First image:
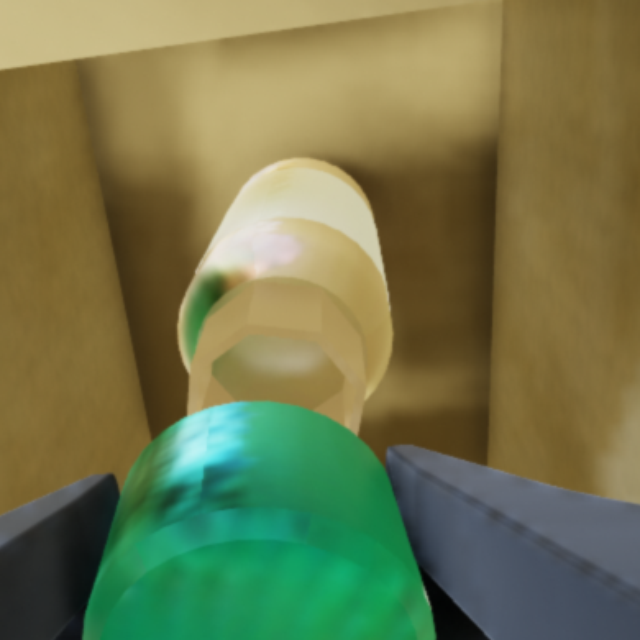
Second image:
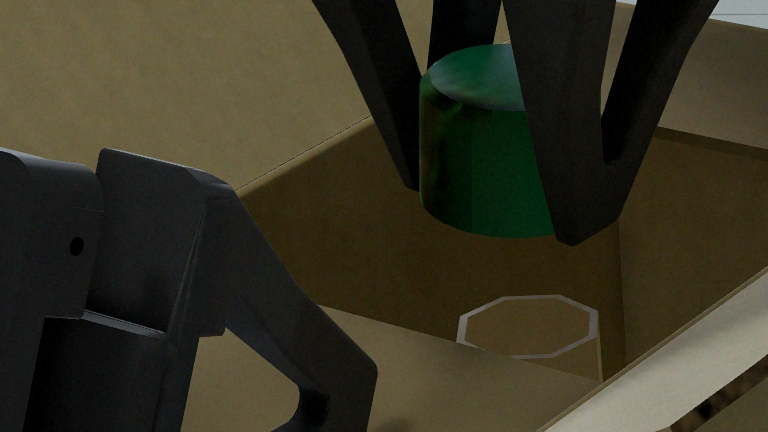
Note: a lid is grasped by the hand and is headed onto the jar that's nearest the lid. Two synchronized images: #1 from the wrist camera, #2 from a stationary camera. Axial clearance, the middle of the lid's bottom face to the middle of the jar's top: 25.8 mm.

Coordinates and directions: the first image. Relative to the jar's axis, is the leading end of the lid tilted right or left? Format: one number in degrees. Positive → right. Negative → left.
-5

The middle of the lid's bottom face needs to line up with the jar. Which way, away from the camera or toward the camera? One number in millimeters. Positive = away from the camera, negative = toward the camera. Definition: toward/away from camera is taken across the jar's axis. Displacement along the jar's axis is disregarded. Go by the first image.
-2

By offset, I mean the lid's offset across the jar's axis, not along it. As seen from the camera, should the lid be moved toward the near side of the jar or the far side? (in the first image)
near

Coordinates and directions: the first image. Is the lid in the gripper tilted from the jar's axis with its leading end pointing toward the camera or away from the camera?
Away

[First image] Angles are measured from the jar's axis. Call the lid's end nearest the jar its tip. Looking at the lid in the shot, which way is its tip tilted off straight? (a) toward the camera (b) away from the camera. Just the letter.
b
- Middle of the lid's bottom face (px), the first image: (257, 524)
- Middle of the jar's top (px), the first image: (273, 409)
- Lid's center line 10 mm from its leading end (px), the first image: (259, 577)
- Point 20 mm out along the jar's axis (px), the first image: (265, 483)
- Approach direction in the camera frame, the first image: [0.10, -0.47, 0.87]
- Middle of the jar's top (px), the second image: (527, 325)
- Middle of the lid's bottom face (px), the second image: (508, 196)
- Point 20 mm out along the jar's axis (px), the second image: (520, 224)
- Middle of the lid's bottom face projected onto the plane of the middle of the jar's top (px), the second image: (518, 328)
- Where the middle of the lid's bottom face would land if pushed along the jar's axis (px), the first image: (270, 420)
